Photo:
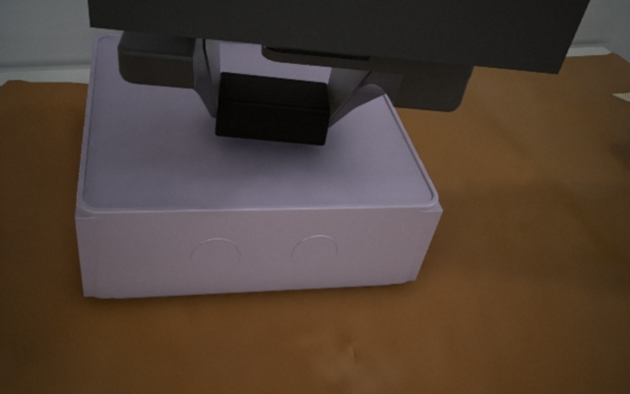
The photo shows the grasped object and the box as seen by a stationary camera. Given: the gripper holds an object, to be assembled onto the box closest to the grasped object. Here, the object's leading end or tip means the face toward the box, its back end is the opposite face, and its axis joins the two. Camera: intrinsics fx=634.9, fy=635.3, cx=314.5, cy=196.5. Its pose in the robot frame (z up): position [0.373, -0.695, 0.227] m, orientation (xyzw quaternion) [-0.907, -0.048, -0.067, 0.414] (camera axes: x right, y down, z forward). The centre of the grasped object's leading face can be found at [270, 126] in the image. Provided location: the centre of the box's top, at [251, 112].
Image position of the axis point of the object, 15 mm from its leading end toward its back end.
[273, 99]
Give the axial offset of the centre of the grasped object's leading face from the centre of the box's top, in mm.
3 mm
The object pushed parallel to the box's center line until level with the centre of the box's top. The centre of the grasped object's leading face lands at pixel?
[269, 132]
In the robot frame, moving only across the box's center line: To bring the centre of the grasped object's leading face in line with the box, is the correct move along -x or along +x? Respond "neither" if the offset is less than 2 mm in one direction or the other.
-x
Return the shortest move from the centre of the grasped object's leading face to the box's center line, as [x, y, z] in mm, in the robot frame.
[-10.1, 14.0, 0.0]
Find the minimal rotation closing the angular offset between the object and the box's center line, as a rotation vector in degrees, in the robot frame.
[1, 1, 0]
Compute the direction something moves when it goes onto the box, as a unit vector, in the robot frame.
[0.00, 0.00, -1.00]
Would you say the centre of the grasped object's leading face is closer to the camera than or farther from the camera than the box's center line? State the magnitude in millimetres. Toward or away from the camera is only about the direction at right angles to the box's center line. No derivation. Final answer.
Closer, 14 mm
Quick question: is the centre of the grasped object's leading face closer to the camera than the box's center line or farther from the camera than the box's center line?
Closer
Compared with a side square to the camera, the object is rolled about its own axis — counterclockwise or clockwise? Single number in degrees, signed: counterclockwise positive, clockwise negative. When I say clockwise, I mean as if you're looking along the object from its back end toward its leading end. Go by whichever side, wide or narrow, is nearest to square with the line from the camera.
4
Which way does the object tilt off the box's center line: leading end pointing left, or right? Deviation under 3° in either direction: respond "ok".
ok
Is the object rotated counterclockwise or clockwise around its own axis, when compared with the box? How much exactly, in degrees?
Clockwise, 8°
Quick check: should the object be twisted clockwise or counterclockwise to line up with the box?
counterclockwise
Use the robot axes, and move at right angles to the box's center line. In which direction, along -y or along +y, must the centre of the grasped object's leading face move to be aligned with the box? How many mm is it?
+y, 14 mm
